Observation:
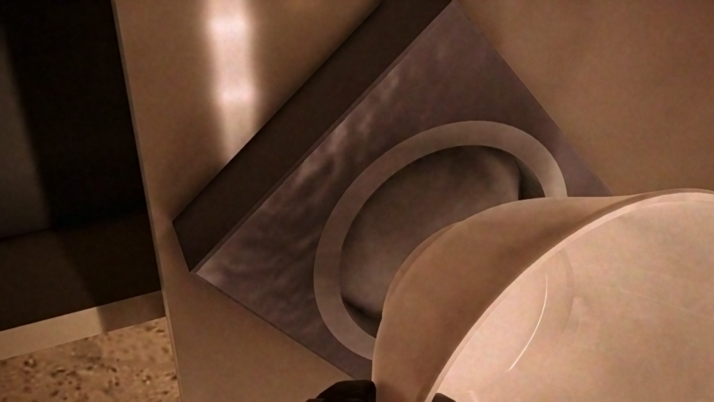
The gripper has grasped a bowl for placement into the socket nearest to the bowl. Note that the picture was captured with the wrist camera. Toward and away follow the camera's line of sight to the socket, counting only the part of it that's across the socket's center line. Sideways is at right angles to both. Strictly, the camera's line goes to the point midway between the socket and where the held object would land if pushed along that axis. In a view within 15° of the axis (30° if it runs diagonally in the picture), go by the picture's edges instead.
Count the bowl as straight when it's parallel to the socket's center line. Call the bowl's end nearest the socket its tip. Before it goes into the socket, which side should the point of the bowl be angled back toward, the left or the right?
It should be angled back toward the right.

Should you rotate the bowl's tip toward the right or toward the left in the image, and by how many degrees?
Toward the right, 8°

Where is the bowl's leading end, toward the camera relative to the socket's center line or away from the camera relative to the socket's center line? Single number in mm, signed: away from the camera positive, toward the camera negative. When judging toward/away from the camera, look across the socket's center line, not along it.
-11.6

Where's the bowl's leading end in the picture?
[458, 299]

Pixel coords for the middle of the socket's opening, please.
[447, 251]

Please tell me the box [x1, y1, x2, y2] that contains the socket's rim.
[338, 145, 547, 346]

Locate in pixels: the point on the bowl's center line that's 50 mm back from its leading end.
[564, 388]

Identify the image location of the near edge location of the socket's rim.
[386, 179]

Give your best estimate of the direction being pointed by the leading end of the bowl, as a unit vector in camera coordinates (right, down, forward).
[-0.46, -0.37, 0.81]

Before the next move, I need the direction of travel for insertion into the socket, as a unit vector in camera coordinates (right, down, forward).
[-0.36, -0.46, 0.81]

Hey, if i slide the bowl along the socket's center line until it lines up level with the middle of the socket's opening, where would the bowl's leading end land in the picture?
[414, 246]

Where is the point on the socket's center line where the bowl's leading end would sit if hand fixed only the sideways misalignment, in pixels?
[492, 303]

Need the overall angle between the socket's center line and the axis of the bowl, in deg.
8°
